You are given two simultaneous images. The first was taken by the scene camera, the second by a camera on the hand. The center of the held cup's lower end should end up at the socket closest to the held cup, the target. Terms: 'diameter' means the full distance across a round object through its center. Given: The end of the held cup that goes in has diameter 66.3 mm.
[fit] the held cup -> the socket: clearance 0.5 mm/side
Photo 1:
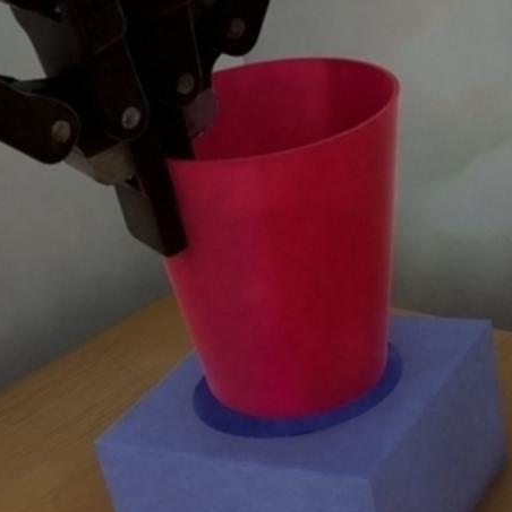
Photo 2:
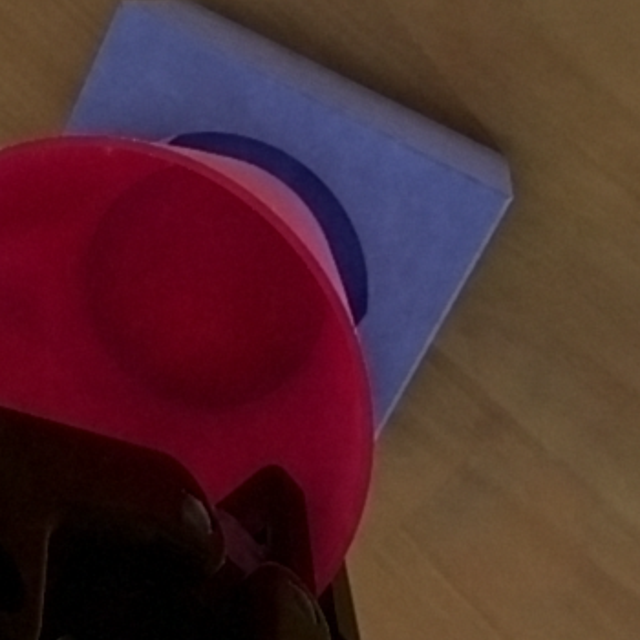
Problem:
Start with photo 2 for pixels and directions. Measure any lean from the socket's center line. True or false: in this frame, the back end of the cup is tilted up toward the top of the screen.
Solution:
True
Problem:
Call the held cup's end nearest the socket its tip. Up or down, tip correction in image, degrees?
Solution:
Up 3°
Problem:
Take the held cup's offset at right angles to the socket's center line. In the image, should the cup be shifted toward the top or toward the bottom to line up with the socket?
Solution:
Toward the bottom
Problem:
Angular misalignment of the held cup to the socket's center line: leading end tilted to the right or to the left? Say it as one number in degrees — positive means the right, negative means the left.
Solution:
-4
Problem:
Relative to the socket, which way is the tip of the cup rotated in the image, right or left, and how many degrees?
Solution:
Left, 4 degrees
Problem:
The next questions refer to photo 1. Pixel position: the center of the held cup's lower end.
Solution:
(296, 366)
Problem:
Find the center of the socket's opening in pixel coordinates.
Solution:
(296, 379)
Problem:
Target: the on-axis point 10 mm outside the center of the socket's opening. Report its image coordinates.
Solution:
(290, 351)
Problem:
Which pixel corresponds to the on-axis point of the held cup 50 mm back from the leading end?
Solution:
(274, 221)
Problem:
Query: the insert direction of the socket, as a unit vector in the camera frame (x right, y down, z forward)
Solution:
[0.22, 0.84, 0.49]
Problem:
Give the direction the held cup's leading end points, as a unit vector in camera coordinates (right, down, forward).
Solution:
[0.17, 0.82, 0.55]
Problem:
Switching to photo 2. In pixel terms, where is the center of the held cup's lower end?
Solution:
(205, 282)
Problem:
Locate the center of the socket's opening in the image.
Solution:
(214, 281)
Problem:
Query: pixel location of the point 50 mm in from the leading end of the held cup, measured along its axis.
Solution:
(148, 344)
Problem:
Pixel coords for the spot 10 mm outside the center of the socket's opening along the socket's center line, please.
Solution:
(202, 294)
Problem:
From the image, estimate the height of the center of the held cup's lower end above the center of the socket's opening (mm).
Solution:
4.0 mm
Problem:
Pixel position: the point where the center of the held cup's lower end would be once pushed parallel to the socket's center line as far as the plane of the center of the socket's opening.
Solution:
(210, 277)
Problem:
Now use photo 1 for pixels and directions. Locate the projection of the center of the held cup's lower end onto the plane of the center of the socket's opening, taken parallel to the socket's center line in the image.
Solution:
(298, 377)
